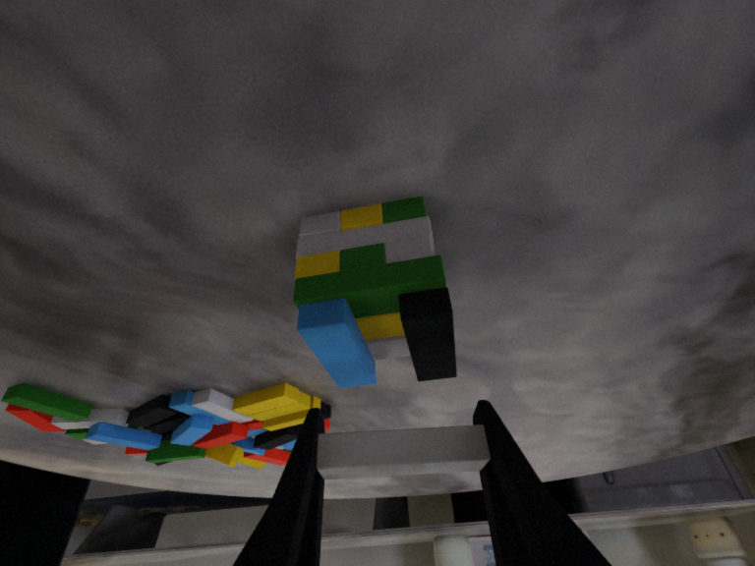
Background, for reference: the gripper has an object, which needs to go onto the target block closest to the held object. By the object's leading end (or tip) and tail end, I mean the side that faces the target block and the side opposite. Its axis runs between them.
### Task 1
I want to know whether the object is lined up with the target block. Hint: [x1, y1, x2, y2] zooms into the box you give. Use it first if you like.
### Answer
[240, 250, 530, 540]
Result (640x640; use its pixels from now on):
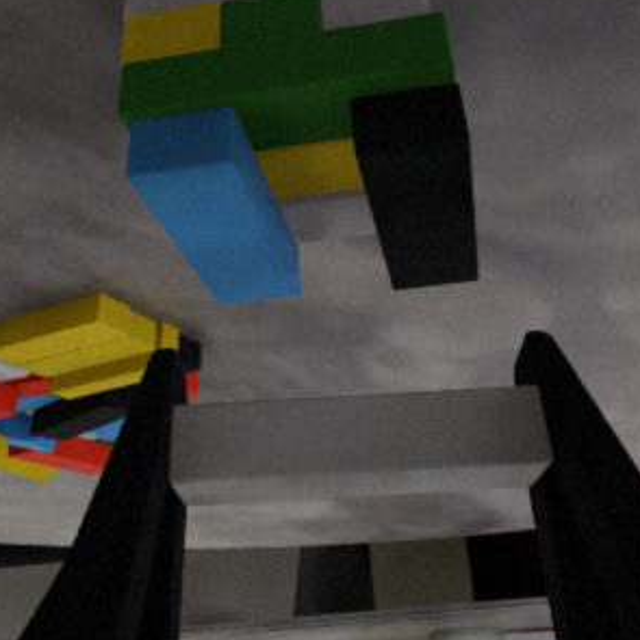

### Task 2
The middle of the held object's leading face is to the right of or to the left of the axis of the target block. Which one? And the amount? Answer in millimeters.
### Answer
3.2 mm right

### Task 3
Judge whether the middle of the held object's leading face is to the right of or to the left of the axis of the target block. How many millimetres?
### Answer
3.2 mm right
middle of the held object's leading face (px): (354, 410)

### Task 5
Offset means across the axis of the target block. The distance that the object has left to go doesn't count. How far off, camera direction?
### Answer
4.4 mm too far from the camera.

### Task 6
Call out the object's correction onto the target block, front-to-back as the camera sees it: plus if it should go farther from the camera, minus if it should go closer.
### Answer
-4.4 mm
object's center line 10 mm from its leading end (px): (359, 484)
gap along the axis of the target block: 38.2 mm

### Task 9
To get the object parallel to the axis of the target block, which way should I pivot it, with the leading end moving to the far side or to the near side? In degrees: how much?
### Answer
0°

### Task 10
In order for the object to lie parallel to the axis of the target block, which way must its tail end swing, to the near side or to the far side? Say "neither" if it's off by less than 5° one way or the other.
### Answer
neither

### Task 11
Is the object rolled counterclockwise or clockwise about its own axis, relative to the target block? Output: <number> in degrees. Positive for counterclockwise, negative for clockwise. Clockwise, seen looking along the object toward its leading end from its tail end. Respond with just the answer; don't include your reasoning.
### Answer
-9

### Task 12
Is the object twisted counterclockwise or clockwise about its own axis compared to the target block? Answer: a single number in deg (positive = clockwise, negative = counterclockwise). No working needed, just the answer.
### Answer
9
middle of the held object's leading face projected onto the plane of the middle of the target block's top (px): (336, 183)
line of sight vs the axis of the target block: 60°
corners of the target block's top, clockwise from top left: (254, 153), (361, 138), (374, 188), (276, 201)
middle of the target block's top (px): (316, 171)
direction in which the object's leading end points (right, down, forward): [-0.05, -0.80, 0.60]
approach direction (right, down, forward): [-0.05, -0.80, 0.60]
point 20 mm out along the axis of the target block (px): (323, 282)
